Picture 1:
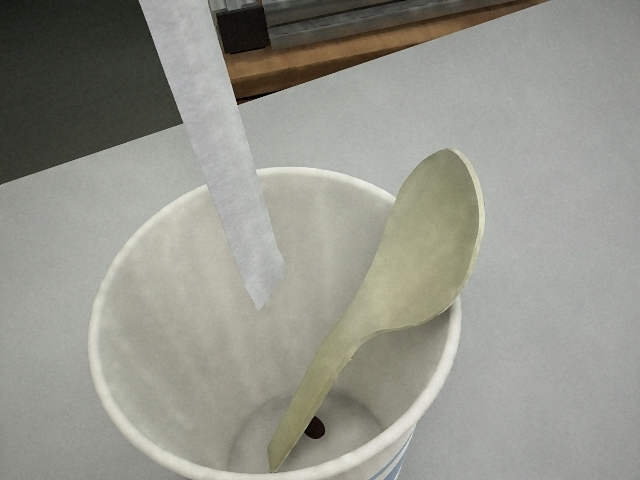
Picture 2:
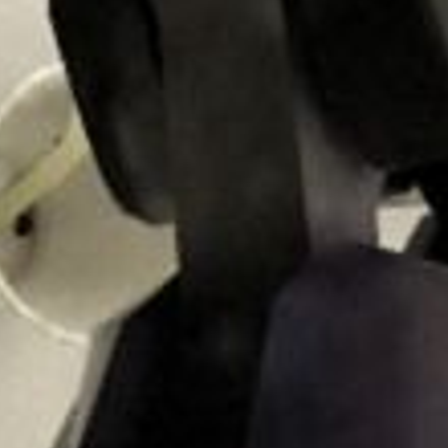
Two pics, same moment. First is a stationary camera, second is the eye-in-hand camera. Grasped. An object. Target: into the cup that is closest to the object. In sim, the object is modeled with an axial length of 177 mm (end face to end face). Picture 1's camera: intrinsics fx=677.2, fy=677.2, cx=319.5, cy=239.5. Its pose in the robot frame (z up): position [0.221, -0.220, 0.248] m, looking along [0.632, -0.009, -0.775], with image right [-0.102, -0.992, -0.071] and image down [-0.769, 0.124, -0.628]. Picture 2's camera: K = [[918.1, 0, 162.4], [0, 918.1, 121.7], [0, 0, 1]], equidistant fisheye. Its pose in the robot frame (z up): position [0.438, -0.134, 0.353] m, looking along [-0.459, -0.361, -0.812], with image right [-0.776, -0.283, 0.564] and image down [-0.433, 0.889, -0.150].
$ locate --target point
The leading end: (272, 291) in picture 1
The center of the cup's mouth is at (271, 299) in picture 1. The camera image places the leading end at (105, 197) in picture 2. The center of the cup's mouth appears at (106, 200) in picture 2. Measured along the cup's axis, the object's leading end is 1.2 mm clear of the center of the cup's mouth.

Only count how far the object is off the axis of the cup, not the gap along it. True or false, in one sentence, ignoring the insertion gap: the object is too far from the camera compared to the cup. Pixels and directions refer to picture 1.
True, it is too far from the camera.
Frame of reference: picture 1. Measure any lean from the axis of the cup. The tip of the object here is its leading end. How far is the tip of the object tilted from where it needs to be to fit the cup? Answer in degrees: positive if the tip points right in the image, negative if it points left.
+3°
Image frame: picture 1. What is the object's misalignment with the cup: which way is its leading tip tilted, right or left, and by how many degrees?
Right, 3 degrees
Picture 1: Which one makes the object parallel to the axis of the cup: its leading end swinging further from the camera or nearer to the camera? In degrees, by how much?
0°
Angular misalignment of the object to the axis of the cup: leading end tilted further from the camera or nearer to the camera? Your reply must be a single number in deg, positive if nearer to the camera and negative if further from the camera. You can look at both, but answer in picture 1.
0
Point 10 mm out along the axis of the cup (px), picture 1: (265, 274)
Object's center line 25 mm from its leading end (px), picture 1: (251, 226)
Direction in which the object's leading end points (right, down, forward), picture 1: [0.12, 0.61, 0.78]
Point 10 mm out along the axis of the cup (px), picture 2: (123, 198)
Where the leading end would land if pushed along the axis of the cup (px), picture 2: (103, 197)
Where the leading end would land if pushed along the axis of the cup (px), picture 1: (273, 294)
